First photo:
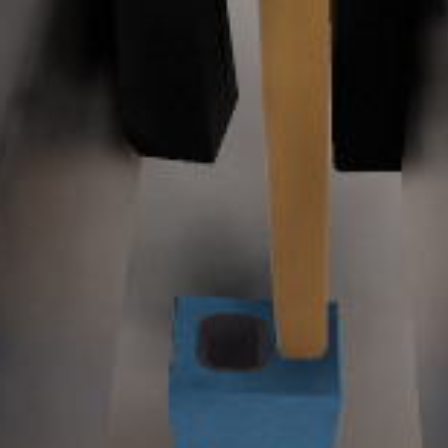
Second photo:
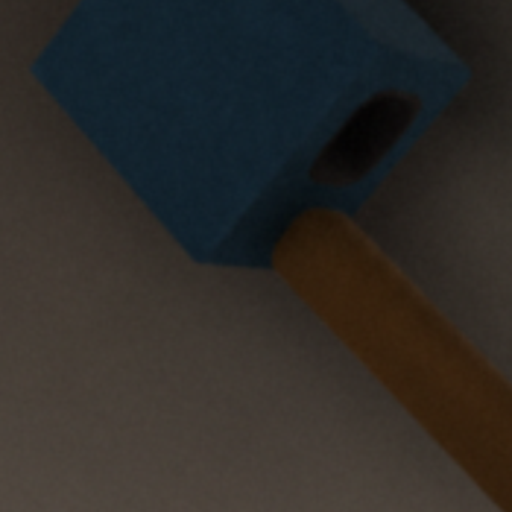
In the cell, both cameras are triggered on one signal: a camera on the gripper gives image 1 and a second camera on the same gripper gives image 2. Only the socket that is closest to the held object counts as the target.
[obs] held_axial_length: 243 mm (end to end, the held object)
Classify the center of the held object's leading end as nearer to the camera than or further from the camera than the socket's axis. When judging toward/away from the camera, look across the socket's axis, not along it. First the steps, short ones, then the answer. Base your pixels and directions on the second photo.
The second photo: leading end at (303,235), socket at (366,138)
The first photo: leading end at (301,341), socket at (232,342)
Let g be the gap along the axis, d the offset away from the second photo's camera, and s the offset to the right in the second photo
s ≈ -9.2 mm
In the second photo it looks 2.3 mm out along the axis: 0.91 g + 0.41 d + 0.01 s = 2.3
In the first photo it looks 0.5 mm out along the axis: 0.52 g + 0.81 d + 0.28 s = 0.5
Solving: g = 1.3 mm, d = 3.0 mm
Answer: Further

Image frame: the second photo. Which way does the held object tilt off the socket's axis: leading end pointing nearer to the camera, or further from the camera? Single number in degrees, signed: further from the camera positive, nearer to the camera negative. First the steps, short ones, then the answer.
If it were straight, the held object would be seen about 67° from end-on
It's seen about 61° from end-on
Its tail end leans 67 - 61 = 6° nearer to the camera, so its leading end points further from the camera
Answer: +6

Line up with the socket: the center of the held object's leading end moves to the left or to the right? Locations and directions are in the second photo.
Right
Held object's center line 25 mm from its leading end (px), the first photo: (299,257)
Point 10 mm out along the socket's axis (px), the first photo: (233,307)
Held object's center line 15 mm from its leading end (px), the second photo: (416,352)
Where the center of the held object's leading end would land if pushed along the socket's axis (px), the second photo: (293,224)
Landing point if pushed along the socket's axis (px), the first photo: (301,345)

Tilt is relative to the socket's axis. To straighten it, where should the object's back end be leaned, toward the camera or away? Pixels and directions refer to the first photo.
It should be leaned away from the camera.

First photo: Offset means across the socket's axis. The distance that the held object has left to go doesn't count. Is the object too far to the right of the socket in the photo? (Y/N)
Y

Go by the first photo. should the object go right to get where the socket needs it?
no
